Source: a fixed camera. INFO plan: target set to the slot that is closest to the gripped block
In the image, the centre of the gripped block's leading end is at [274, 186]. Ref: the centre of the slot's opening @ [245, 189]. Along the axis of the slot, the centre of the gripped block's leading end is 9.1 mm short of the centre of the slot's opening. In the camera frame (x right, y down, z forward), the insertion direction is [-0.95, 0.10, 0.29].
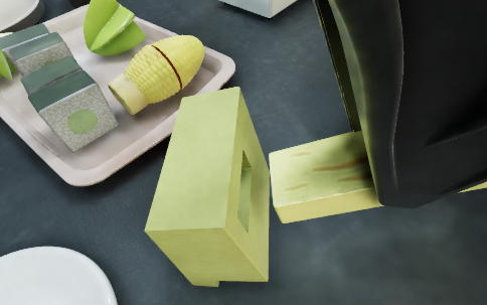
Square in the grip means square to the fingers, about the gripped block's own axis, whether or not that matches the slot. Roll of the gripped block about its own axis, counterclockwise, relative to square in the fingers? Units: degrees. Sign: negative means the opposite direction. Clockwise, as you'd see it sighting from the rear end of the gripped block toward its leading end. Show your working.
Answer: Across its leading end, its midline runs from [271, 162] to [277, 216]
Square in the fingers, that would run from [270, 159] to [278, 218]
So it's rolled about 8° clockwise
=> -8

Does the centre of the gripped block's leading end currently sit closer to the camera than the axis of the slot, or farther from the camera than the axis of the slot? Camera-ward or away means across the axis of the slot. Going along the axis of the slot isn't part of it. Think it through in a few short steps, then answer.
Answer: Leading end at [274, 186], slot at [245, 189]
Gap along the axis ≈ 9.1 mm
Pushed straight in, it lands at [249, 189]
Its miss has a component of 4.3 px farther from the camera
Scale that way ≈ 0.69 px/mm
Offset = 4.3 / 0.69 = 6.2 mm
=> farther

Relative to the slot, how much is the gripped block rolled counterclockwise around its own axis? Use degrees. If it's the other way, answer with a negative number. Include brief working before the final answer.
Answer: Across its leading end, its midline runs from [271, 162] to [277, 216]
Matched to the slot, that would run from [270, 159] to [278, 218]
So it's rolled about 7° clockwise
=> -7

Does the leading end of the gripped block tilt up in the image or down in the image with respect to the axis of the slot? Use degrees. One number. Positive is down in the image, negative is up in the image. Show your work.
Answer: Leading end at [274, 186]
30 mm back along its center line: [362, 167]
If it were straight, that would be at [364, 179]
The difference has a component of 11.9 px up in the image
At about 3.04 px/mm, that's 11.9 / 3.04 = 3.9 mm
Its rear end leans asin(3.9 / 30) = 7° that way, so its leading end points down in the image
=> 7

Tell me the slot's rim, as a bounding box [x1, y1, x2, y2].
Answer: [237, 148, 251, 233]

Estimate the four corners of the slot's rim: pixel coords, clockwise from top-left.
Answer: [243, 148], [251, 168], [248, 233], [237, 217]

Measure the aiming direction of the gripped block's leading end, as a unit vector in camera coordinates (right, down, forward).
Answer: [-0.93, 0.23, 0.29]
